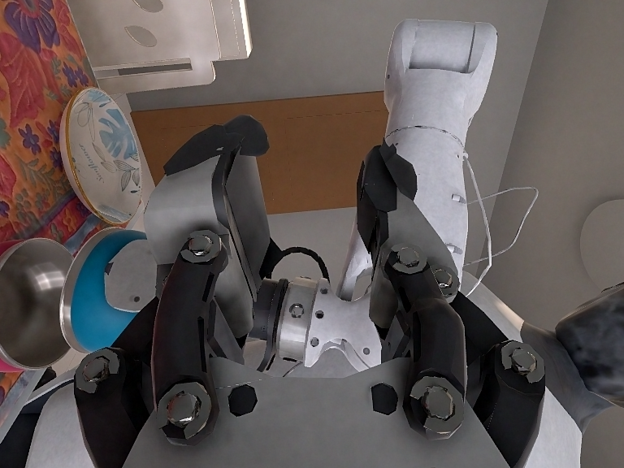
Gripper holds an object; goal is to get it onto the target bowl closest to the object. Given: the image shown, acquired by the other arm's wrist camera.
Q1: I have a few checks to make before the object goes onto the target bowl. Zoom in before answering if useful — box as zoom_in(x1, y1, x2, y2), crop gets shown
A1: zoom_in(0, 90, 310, 400)
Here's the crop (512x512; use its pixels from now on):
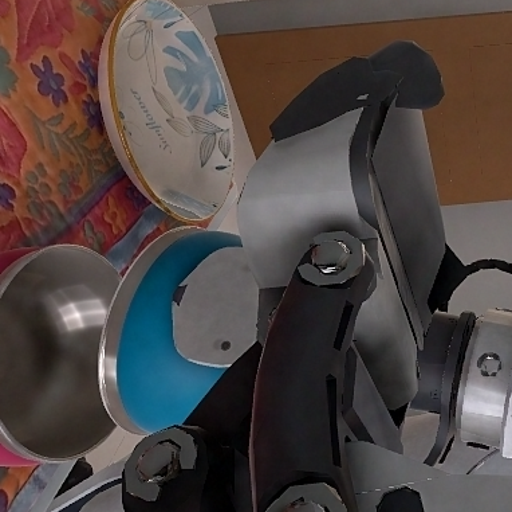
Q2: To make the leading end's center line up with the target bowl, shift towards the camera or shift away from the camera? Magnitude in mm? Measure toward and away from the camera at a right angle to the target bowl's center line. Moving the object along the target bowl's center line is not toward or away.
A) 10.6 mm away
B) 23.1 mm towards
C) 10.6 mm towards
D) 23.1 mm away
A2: C
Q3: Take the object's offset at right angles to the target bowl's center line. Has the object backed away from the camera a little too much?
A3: Yes
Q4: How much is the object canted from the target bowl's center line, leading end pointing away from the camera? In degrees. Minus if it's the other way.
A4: +2.8
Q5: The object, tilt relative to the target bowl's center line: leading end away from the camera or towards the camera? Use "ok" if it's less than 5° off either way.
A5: ok
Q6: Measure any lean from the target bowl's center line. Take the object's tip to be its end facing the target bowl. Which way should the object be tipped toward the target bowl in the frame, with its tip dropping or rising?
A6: dropping
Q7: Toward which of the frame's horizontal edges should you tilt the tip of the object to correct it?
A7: Toward the bottom edge
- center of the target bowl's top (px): [76, 349]
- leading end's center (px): [175, 327]
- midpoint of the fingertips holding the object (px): [210, 319]
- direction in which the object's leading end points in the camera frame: [-0.99, -0.14, 0.05]
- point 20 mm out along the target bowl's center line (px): [112, 346]
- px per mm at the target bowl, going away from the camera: 1.3
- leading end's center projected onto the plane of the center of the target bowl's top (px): [89, 335]
